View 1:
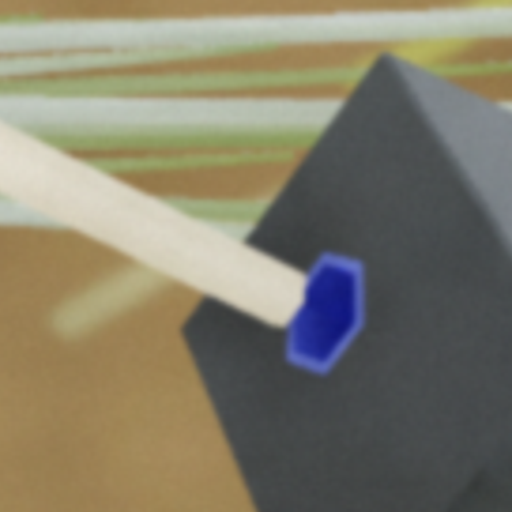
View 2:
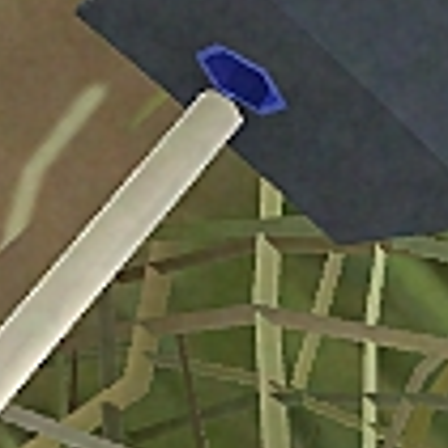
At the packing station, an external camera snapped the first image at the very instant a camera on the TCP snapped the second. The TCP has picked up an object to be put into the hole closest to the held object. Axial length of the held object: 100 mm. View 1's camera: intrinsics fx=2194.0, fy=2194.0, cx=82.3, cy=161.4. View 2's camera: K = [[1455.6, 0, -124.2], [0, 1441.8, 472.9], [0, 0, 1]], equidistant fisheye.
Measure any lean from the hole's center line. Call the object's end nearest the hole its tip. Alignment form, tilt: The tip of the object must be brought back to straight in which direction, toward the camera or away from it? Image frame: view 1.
The tip must be brought back 4° away from the camera.

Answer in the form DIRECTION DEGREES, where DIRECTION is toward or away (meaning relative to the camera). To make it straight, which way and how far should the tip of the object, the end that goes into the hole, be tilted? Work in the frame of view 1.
away 4

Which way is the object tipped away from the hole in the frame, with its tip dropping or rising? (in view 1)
dropping
